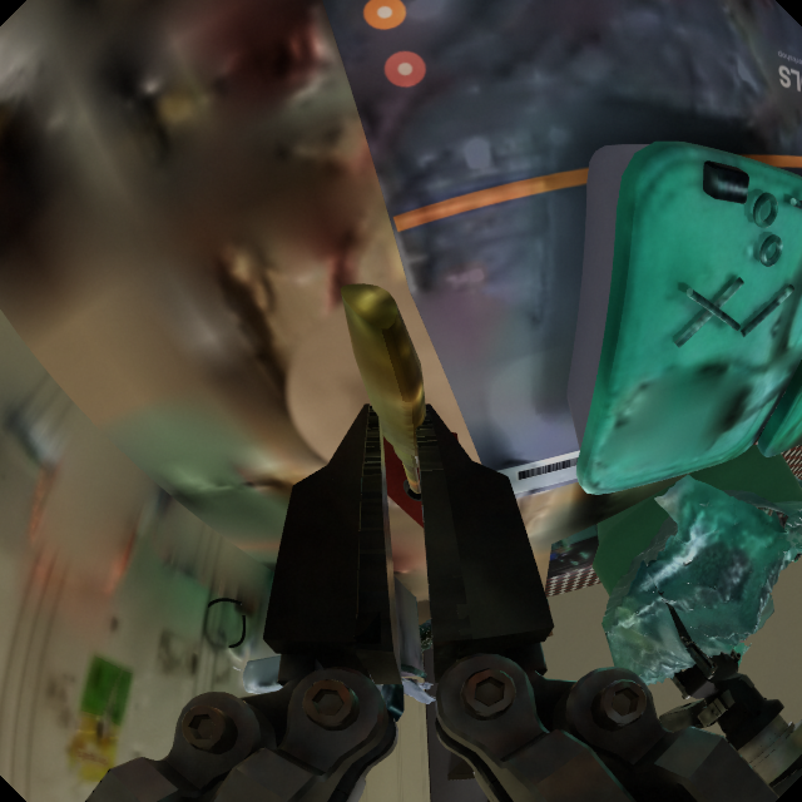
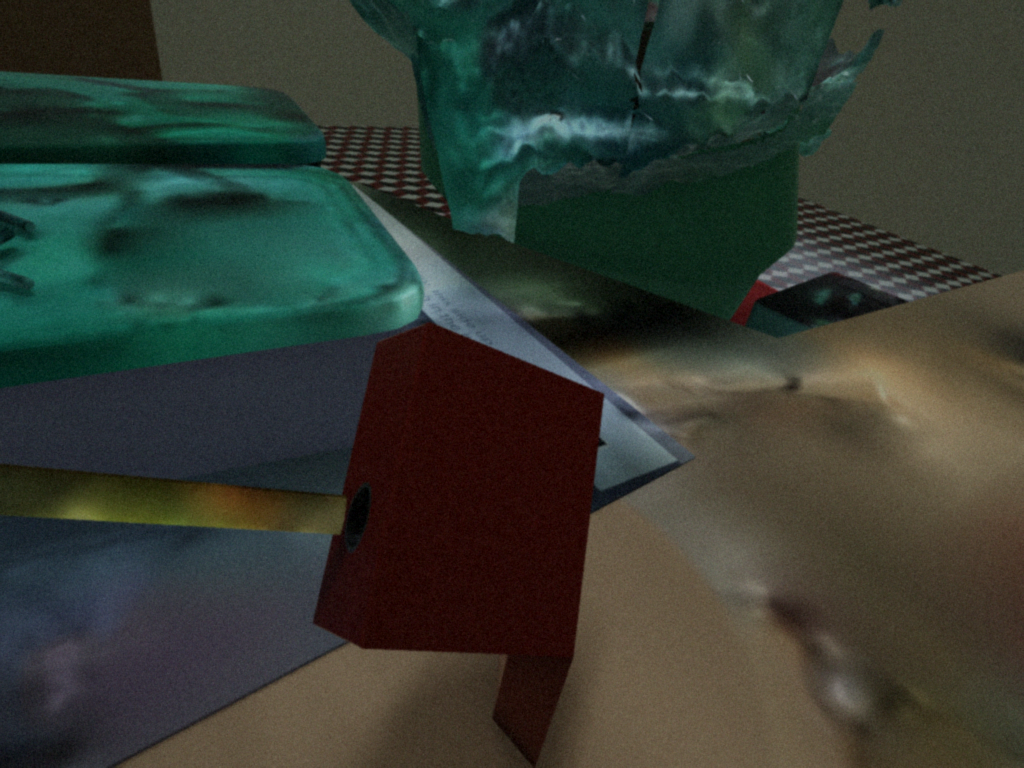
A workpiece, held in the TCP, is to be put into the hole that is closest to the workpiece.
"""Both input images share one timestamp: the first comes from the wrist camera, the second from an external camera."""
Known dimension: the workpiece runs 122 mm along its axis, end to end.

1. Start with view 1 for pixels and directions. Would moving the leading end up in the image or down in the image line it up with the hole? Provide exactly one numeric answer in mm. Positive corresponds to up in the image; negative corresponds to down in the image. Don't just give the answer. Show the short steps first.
Leading end at (415, 487), hole at (414, 489)
Gap along the axis ≈ 2.1 mm
Pushed straight in, it lands at (415, 488)
Its miss has a component of 0.9 px up in the image
Scale that way ≈ 2.25 px/mm
Offset = 0.9 / 2.25 = 0.4 mm
Answer: -0.4

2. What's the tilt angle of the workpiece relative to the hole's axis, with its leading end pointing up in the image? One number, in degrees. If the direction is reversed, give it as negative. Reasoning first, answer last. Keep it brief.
Leading end at (415, 487)
50 mm back along its center line: (408, 455)
If it were straight, that would be at (412, 470)
The difference has a component of 15.8 px up in the image
At about 3.21 px/mm, that's 15.8 / 3.21 = 4.9 mm
Its tail end leans asin(4.9 / 50) = 6° that way, so its leading end points down in the image
Answer: -6

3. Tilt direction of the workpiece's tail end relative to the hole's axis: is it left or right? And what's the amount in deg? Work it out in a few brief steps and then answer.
Leading end at (415, 487)
50 mm back along its center line: (408, 455)
If it were straight, that would be at (412, 470)
The difference has a component of 3.6 px left
At about 3.27 px/mm, that's 3.6 / 3.27 = 1.1 mm
Its tail end leans asin(1.1 / 50) = 1° that way, so its leading end points right
Answer: Left, 1°
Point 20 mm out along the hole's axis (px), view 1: (413, 484)
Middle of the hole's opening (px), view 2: (357, 516)
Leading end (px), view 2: (344, 515)
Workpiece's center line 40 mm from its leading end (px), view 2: (52, 490)
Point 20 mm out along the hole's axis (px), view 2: (236, 495)
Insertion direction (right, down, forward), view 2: [0.76, 0.29, 0.58]
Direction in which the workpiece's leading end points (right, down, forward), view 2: [0.81, 0.20, 0.55]
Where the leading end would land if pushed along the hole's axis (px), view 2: (356, 517)
